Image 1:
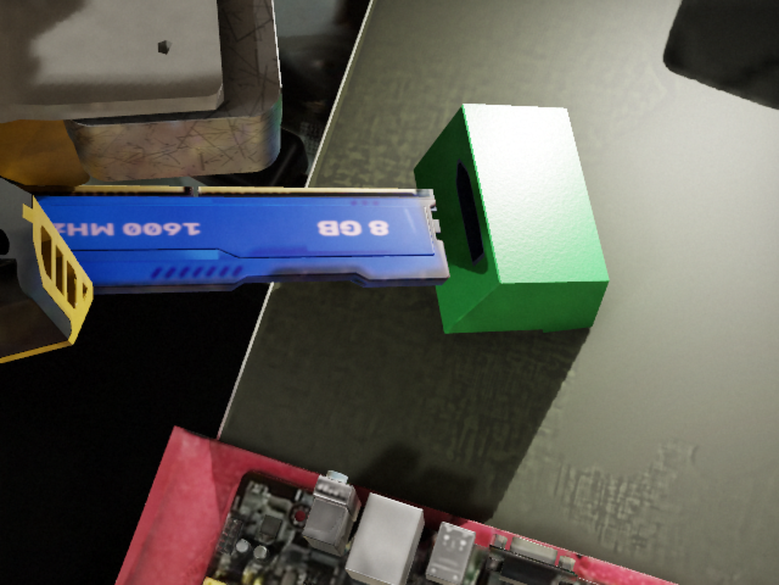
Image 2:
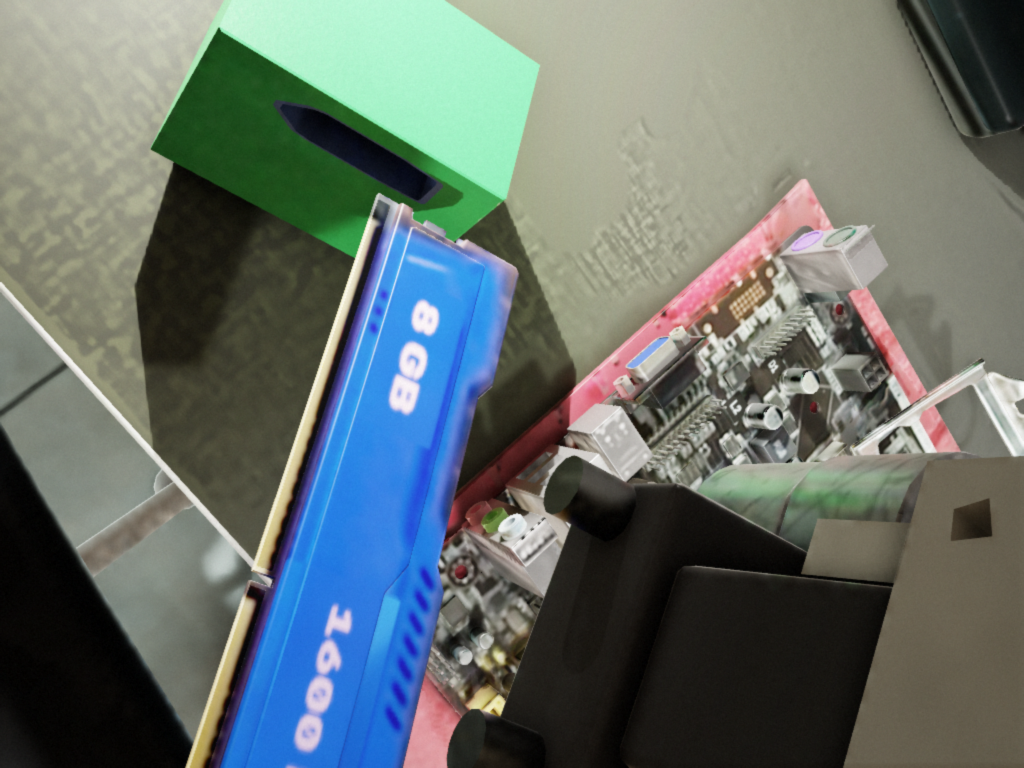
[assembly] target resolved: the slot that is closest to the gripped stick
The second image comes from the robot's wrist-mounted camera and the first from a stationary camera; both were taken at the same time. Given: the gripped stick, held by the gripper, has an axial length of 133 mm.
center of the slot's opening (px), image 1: (468, 209)
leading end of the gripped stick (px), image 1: (440, 235)
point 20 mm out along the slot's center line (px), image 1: (416, 209)
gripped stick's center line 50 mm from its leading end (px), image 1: (293, 236)
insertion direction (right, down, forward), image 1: [0.93, -0.02, 0.37]
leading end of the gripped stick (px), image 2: (447, 234)
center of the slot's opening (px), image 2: (357, 150)
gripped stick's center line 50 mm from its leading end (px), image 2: (384, 453)
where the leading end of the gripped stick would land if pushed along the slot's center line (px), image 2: (470, 151)
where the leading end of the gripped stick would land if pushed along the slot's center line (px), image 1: (501, 234)
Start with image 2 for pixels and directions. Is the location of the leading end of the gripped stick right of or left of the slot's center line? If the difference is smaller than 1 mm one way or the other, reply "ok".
right
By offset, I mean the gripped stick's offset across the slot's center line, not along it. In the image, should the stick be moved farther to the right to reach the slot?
No
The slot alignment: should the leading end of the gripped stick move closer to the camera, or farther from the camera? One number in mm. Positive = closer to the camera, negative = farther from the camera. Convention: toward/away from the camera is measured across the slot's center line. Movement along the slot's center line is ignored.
-12.2
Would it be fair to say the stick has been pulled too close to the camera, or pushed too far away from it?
pulled
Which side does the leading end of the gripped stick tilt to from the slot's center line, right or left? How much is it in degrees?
0 deg
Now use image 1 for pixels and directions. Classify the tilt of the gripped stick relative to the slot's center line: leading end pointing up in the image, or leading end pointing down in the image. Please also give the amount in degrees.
0 deg
